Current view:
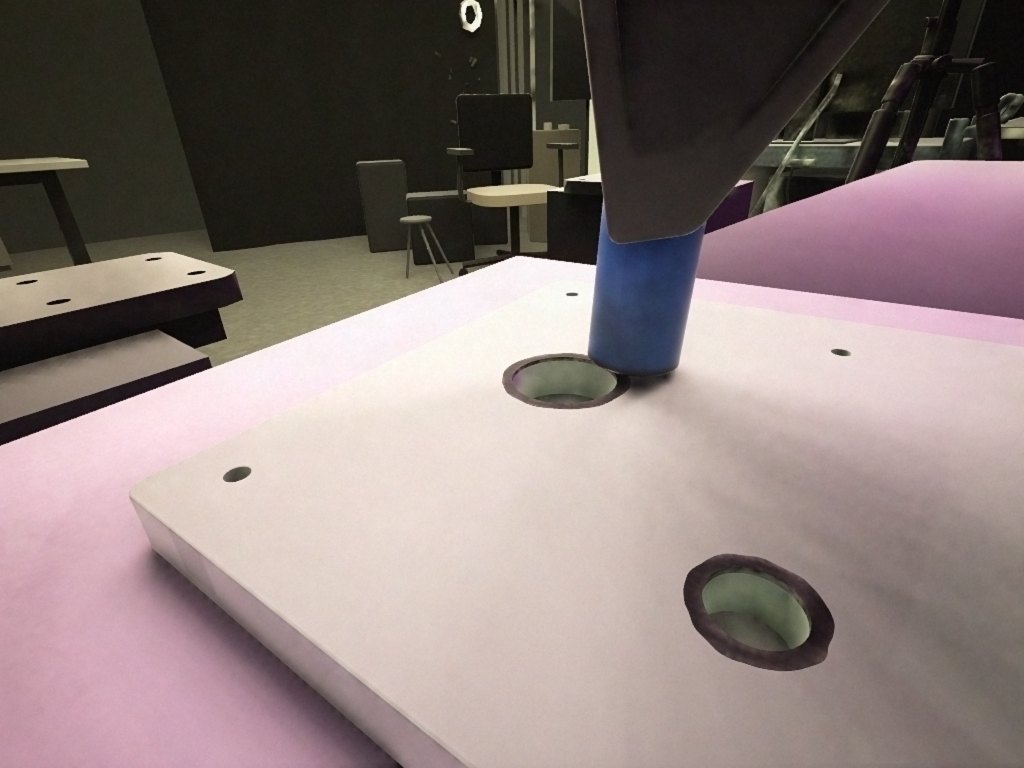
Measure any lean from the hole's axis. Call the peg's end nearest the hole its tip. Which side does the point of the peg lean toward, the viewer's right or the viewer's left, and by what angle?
The viewer's left, 4°

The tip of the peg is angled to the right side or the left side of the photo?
It is angled to the left side.

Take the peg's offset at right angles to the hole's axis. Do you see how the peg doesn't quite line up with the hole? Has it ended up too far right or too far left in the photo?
It's ended up too far right.

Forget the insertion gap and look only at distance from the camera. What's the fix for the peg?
Move it toward the camera.

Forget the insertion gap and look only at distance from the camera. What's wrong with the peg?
Too far from the camera.
